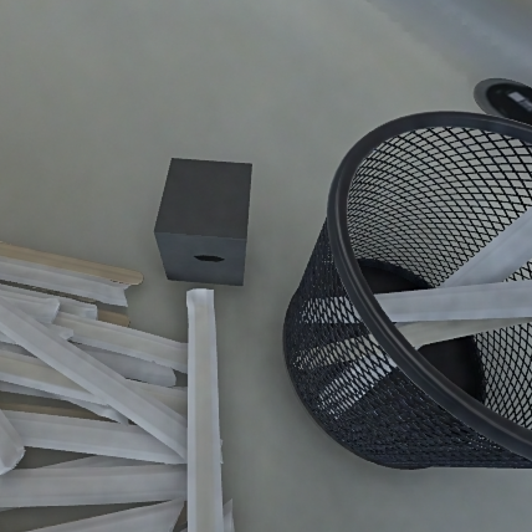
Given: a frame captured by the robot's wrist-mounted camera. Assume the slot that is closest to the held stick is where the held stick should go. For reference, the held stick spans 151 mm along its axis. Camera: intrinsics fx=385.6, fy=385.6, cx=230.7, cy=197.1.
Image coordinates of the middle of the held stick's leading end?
(200, 289)

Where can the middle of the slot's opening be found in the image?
(208, 258)

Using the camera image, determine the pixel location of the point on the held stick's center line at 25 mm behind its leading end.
(201, 355)

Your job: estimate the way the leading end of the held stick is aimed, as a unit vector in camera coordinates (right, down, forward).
[-0.06, -0.81, 0.59]

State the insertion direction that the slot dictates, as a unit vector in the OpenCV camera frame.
[0.09, -0.80, 0.60]

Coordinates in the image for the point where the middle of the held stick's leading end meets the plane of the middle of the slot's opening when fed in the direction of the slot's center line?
(204, 257)

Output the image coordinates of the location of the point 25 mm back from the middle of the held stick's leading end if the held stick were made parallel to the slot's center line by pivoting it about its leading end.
(190, 355)

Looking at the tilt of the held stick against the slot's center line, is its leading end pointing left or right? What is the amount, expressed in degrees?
9° left

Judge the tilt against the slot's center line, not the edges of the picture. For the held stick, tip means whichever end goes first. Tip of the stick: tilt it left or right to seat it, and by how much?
Right by 9°
